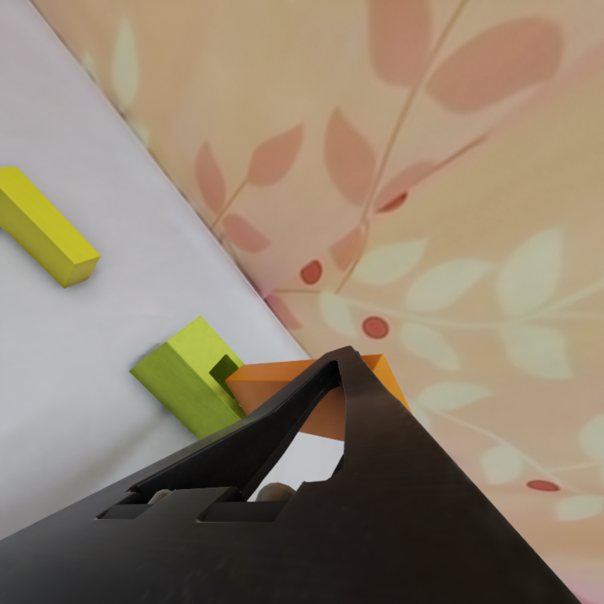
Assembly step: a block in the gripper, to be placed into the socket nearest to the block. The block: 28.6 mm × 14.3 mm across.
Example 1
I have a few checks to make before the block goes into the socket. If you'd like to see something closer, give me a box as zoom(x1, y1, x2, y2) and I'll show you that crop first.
zoom(140, 290, 350, 500)
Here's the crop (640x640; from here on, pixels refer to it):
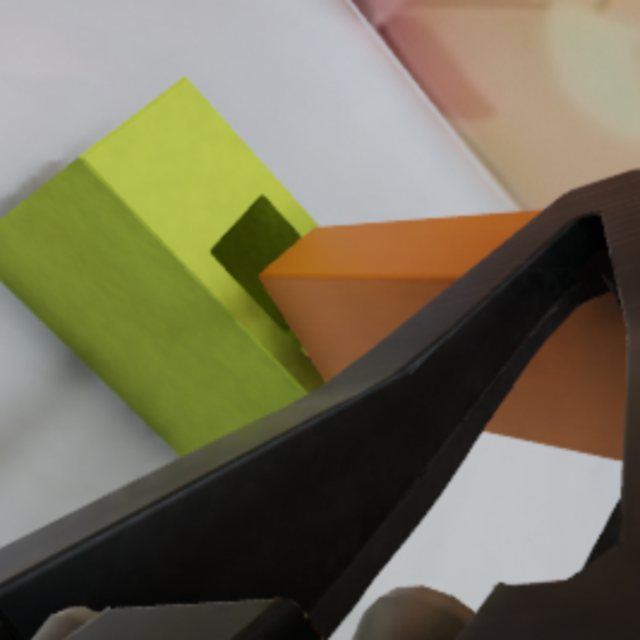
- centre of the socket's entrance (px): [290, 279]
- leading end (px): [325, 312]
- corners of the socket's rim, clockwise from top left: [262, 193], [362, 303], [319, 370], [208, 251]
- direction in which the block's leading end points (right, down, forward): [-0.69, 0.22, 0.69]
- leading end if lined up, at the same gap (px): [305, 272]
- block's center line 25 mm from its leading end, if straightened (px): [414, 278]

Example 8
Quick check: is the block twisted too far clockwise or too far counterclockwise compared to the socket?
clockwise

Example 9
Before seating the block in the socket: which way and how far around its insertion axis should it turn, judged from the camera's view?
counterclockwise 7°

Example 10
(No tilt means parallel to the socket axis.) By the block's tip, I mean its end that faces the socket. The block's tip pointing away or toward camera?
away

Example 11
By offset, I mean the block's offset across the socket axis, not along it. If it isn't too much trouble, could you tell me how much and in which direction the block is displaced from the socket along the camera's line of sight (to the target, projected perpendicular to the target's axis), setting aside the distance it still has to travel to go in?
1.5 mm away from the camera

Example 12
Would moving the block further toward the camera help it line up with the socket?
Yes

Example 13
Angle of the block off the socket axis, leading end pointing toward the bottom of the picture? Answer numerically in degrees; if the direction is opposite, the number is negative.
-12

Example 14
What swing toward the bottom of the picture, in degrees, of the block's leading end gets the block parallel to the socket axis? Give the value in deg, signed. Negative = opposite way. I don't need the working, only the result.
12
